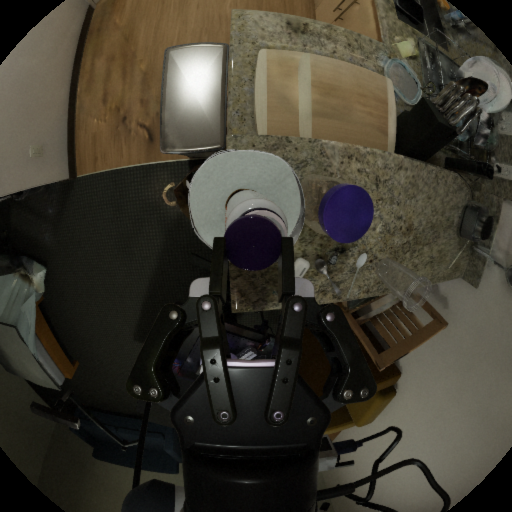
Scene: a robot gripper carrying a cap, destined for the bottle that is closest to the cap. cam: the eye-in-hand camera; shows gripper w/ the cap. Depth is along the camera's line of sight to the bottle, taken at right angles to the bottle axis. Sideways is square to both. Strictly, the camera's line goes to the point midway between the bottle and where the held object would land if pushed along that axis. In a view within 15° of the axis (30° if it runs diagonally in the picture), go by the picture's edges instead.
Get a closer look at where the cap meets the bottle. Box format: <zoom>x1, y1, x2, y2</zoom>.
<zoom>180, 180, 310, 310</zoom>
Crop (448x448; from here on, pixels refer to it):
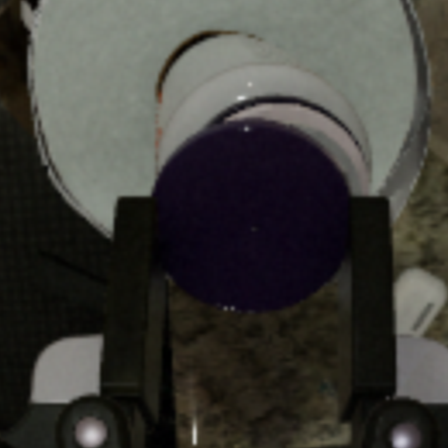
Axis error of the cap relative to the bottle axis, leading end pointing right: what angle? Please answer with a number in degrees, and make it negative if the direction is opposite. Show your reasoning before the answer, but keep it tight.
Leading end at (251, 214)
10 mm back along its center line: (250, 238)
If it were straight, that would be at (258, 234)
The difference has a component of 8.4 px left
At about 5.71 px/mm, that's 8.4 / 5.71 = 1.5 mm
Its rear end leans asin(1.5 / 10) = 9° that way, so its leading end points right
=> 9
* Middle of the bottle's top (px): (282, 204)
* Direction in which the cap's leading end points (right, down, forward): [-0.01, -0.46, 0.89]
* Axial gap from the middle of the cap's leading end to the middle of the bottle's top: 4.9 mm
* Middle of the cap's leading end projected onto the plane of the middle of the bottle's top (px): (247, 206)
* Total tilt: 9 deg
